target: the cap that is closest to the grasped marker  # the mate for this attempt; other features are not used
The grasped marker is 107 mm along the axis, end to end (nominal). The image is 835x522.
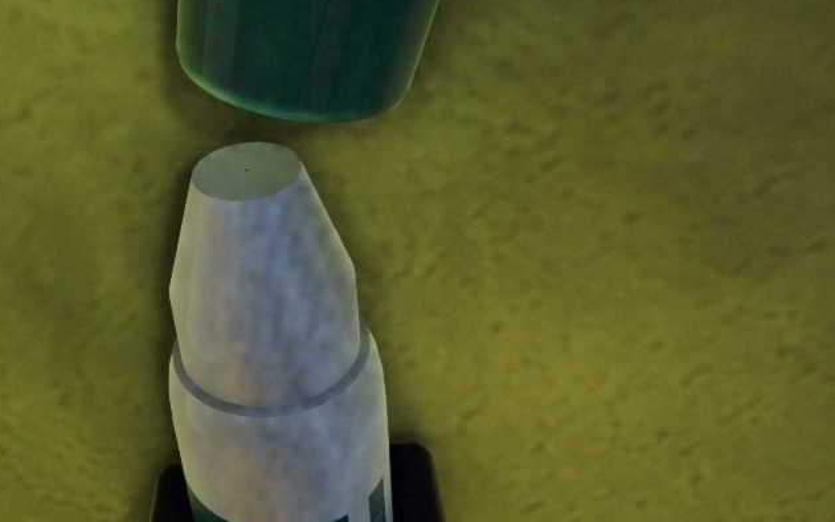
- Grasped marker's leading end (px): [246, 170]
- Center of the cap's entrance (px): [291, 67]
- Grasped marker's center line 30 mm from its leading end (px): [286, 461]
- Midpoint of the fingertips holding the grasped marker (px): [301, 516]
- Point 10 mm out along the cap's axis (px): [269, 190]
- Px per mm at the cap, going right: 14.6
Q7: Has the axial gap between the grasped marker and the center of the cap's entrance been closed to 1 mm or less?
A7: No
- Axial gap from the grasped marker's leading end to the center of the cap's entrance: 8 mm
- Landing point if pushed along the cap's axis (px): [263, 67]
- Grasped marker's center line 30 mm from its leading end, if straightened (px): [197, 461]
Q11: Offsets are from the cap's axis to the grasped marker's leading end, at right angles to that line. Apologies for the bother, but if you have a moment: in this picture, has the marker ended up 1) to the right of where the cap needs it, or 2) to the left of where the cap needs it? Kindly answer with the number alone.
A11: 2
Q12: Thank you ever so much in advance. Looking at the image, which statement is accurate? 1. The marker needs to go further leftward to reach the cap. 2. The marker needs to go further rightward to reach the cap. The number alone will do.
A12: 2
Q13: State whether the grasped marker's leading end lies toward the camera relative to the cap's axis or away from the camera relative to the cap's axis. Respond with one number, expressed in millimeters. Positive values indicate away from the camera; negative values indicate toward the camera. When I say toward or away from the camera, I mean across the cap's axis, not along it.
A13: -1
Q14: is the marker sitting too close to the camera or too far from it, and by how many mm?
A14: too close to the camera, 1 mm
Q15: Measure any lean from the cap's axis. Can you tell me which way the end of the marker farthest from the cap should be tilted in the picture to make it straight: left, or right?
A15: Left
